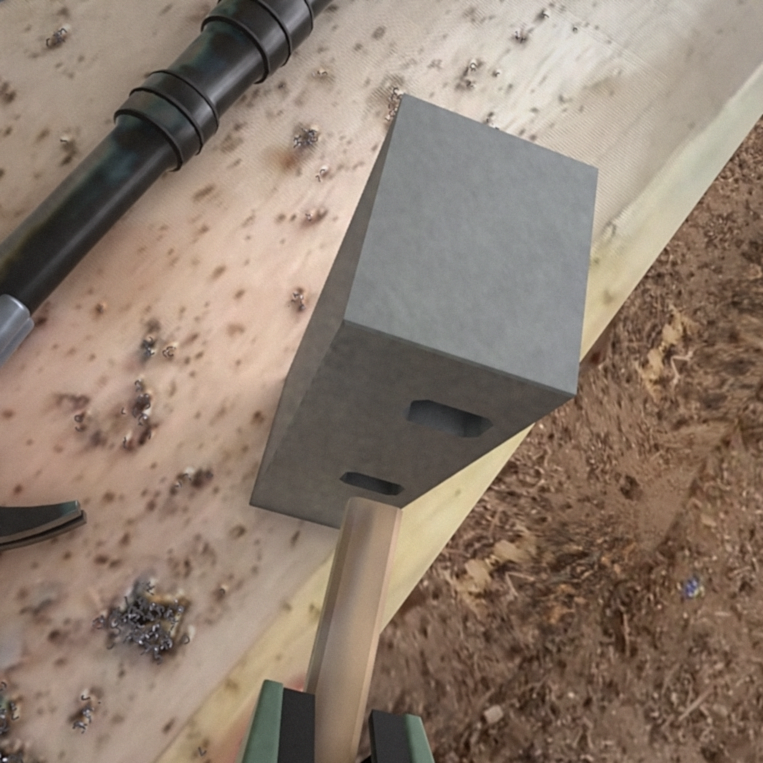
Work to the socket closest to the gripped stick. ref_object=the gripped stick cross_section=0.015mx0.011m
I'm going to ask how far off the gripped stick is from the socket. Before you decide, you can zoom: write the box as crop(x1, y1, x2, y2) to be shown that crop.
crop(270, 380, 600, 710)
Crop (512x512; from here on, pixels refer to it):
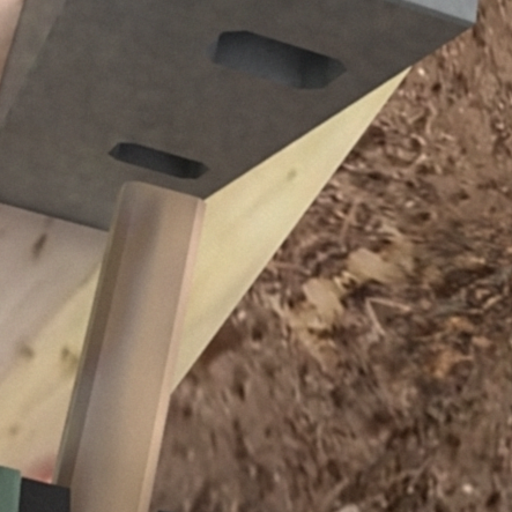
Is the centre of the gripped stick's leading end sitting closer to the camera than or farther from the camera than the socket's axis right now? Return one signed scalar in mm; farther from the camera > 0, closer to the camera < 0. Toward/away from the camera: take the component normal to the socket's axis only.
0.1
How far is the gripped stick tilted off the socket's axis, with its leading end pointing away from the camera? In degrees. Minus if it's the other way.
4
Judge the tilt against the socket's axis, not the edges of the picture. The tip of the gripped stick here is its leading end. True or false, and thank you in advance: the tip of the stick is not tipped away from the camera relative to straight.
False
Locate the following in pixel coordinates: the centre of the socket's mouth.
(158, 161)
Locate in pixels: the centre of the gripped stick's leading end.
(162, 198)
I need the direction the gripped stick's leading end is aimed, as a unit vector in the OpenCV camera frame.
[0.20, -0.86, 0.47]
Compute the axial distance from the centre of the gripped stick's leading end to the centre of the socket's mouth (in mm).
6.4 mm
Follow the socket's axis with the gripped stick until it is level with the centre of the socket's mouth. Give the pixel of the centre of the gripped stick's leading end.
(169, 163)
